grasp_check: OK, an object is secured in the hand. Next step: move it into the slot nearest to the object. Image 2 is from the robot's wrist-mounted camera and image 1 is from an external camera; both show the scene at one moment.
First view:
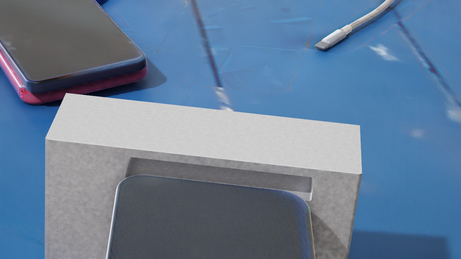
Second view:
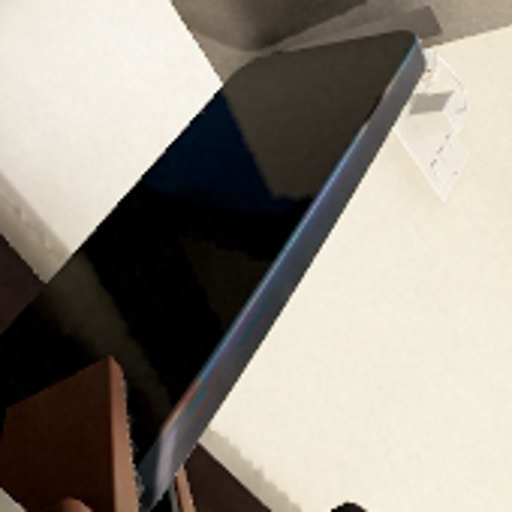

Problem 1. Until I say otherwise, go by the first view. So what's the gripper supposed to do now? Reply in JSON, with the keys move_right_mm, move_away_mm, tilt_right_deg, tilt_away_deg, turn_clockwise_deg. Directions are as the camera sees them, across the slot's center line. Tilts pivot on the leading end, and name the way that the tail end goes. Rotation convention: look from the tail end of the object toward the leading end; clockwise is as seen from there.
{"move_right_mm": 1.3, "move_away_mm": -1.6, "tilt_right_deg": -5, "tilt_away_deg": -1, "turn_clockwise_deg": -3}
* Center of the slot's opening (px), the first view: (218, 178)
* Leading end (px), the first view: (212, 192)
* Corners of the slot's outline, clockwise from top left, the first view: (124, 156), (314, 177), (311, 201), (123, 180)
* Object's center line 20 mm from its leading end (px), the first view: (212, 221)
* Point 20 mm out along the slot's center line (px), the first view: (213, 206)
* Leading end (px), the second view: (334, 55)
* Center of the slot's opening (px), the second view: (340, 47)
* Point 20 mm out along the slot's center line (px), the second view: (321, 80)
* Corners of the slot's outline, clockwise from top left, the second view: (249, 60), (429, 5), (443, 33), (264, 83)
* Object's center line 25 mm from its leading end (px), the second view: (302, 98)
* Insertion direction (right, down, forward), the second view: [0.42, -0.58, 0.70]
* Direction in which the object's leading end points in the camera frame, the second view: [0.50, -0.57, 0.65]
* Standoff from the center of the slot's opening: 7.8 mm
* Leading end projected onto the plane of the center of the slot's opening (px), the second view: (342, 42)
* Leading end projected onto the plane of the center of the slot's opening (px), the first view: (214, 181)
